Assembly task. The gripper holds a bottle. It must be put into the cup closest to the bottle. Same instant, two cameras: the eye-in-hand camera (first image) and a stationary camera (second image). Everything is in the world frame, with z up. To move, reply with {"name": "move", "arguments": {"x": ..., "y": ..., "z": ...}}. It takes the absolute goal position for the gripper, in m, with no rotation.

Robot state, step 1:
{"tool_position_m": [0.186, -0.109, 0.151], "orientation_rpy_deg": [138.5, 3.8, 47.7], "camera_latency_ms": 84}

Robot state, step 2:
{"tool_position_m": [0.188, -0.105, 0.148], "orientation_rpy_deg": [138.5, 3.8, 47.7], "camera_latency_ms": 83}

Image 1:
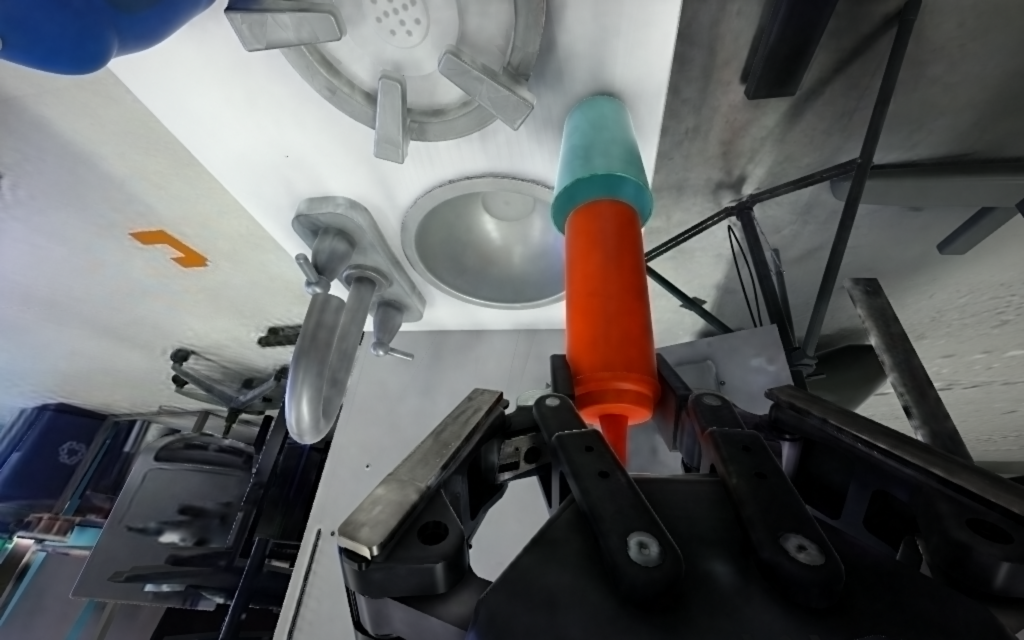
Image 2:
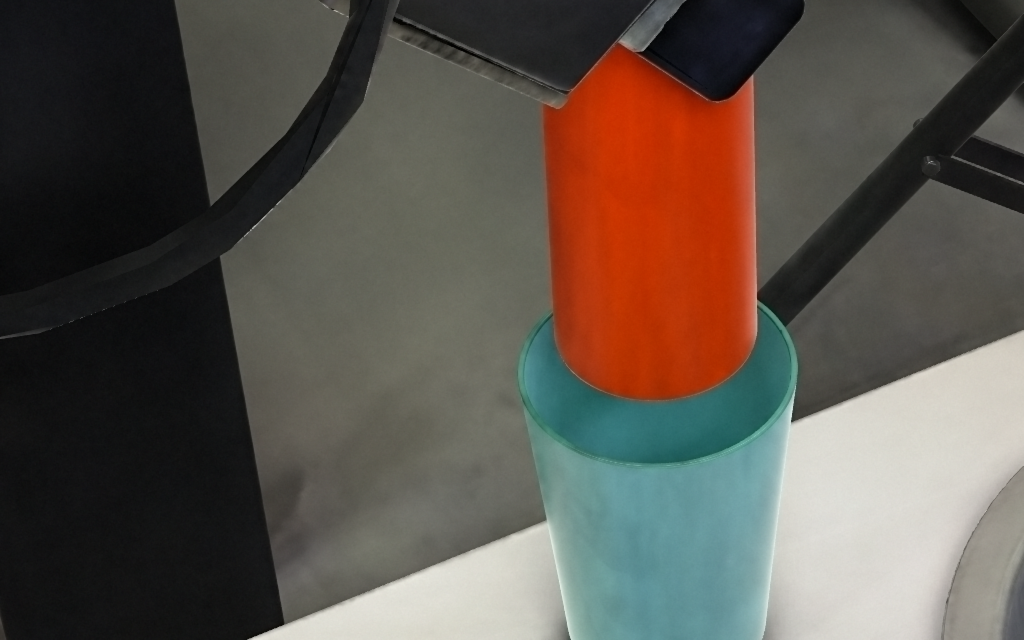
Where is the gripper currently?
[0.188, -0.105, 0.148]
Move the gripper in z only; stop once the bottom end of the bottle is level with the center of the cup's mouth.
{"name": "move", "arguments": {"x": 0.188, "y": -0.105, "z": 0.140}}
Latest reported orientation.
[138.5, 3.8, 47.7]
